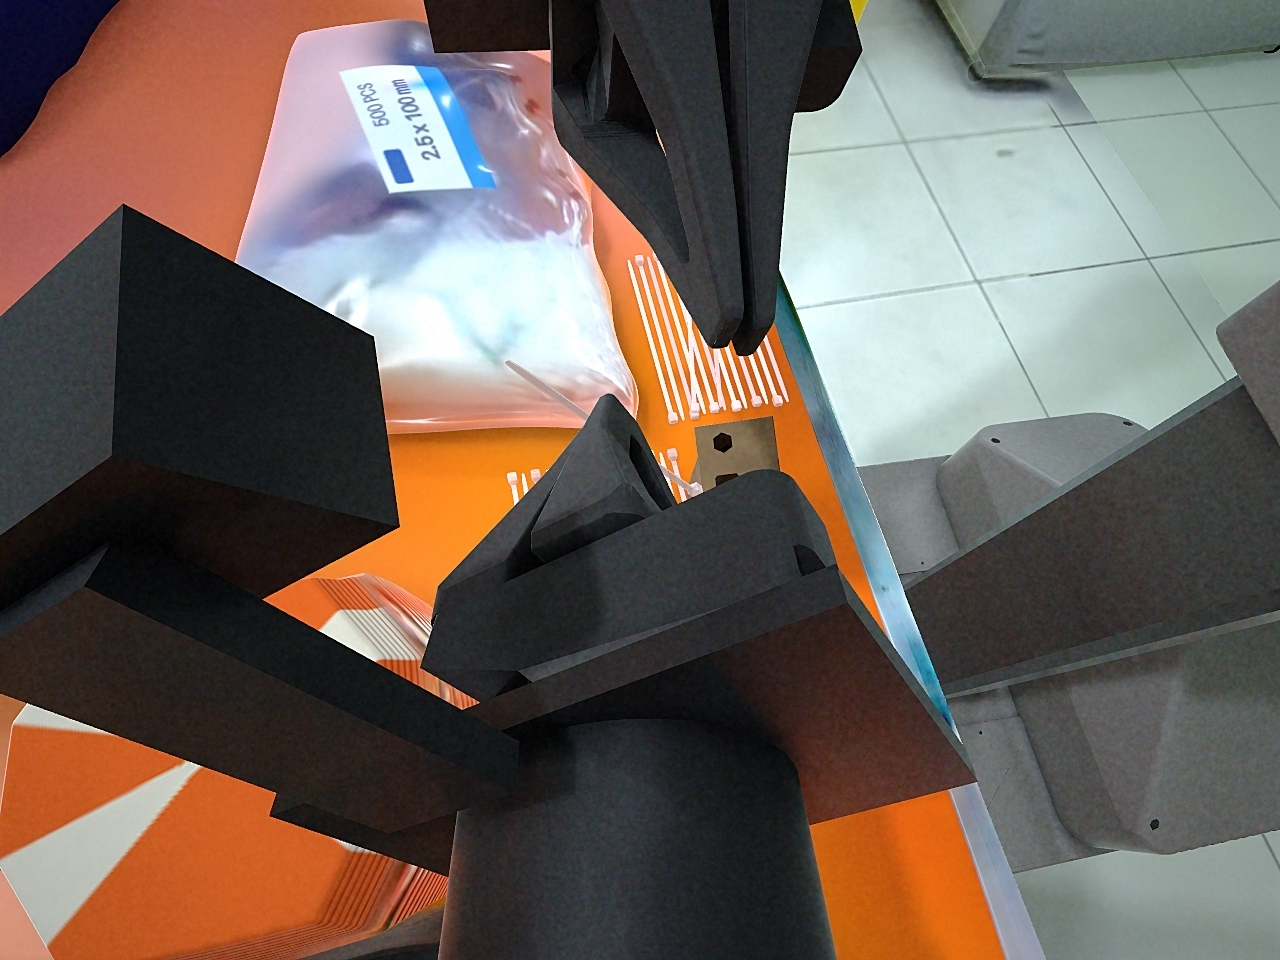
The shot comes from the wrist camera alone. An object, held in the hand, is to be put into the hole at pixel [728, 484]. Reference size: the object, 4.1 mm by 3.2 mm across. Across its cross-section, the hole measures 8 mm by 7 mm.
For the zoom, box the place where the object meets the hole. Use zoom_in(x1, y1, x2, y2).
zoom_in(620, 430, 770, 580)
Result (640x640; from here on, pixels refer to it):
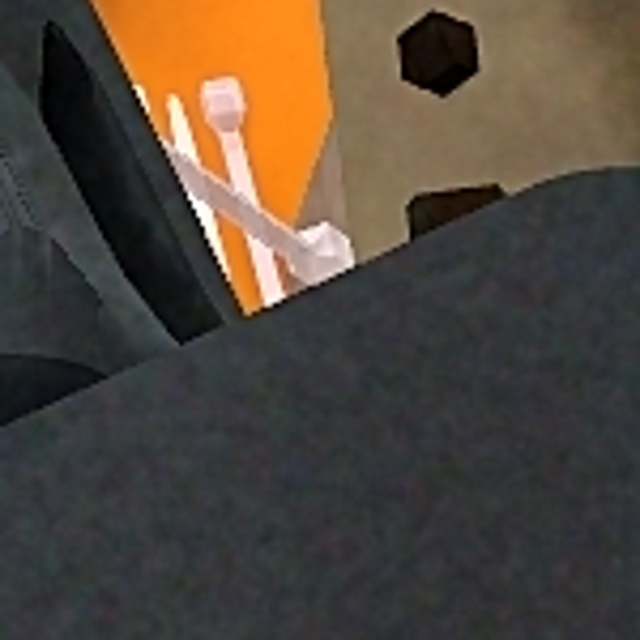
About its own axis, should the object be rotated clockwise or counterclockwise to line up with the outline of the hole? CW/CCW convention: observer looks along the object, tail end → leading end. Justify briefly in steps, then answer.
Across its leading end, its midline runs from [307, 272] to [355, 254]
Matched to the hole, that would run from [306, 268] to [355, 258]
So it's rolled about 10° counterclockwise
Final answer: clockwise
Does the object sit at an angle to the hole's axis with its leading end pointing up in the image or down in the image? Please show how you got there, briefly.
Leading end at [331, 263]
20 mm back along its center line: [214, 181]
If it were straight, that would be at [303, 245]
The difference has a component of 67.1 px up in the image
At about 14.14 px/mm, that's 67.1 / 14.14 = 4.7 mm
Its tail end leans asin(4.7 / 20) = 14° that way, so its leading end points down in the image
Final answer: down
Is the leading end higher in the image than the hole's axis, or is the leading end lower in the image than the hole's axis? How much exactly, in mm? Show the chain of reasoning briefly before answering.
Leading end at [331, 263], hole at [461, 233]
Gap along the axis ≈ 4.7 mm
Pushed straight in, it lands at [337, 267]
Its miss has a component of 31.8 px down in the image
Scale that way ≈ 12.82 px/mm
Offset = 31.8 / 12.82 = 2.5 mm
Final answer: lower, 2.5 mm
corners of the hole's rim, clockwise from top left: [404, 195], [507, 182], [518, 272], [415, 285]
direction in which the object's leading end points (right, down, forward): [0.48, 0.31, 0.82]
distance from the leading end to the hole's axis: 10.0 mm
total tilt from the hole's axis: 24 degrees
